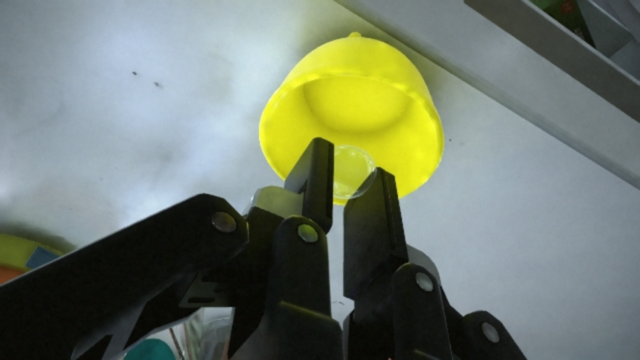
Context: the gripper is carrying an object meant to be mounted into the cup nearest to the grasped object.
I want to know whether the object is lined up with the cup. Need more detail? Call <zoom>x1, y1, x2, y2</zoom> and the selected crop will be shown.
<zoom>140, 0, 480, 340</zoom>
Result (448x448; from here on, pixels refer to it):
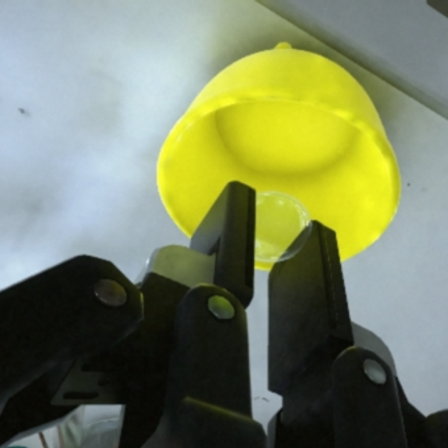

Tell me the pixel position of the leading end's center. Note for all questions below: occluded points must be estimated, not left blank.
(270, 220)

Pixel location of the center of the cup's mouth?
(274, 196)

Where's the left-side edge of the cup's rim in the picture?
(163, 181)

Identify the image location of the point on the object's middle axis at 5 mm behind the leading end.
(270, 233)

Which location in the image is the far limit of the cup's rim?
(264, 267)

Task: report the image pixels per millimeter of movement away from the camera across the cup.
3.0

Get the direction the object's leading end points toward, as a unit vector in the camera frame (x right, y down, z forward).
[0.04, -0.62, 0.79]

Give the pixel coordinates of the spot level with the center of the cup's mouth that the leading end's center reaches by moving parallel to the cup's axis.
(272, 206)

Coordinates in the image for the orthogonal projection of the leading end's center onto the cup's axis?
(272, 210)

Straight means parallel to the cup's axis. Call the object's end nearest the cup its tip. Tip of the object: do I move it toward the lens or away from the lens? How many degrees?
Toward the lens, 10°

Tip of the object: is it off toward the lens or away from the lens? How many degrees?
Away from the lens, 10°

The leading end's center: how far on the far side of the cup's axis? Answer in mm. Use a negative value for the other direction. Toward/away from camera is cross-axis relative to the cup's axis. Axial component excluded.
3.5

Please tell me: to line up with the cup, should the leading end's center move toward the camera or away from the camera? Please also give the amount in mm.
toward, 3.5 mm

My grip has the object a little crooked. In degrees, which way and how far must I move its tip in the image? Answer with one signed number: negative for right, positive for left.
-5°

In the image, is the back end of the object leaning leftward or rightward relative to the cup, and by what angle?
Rightward, 5°
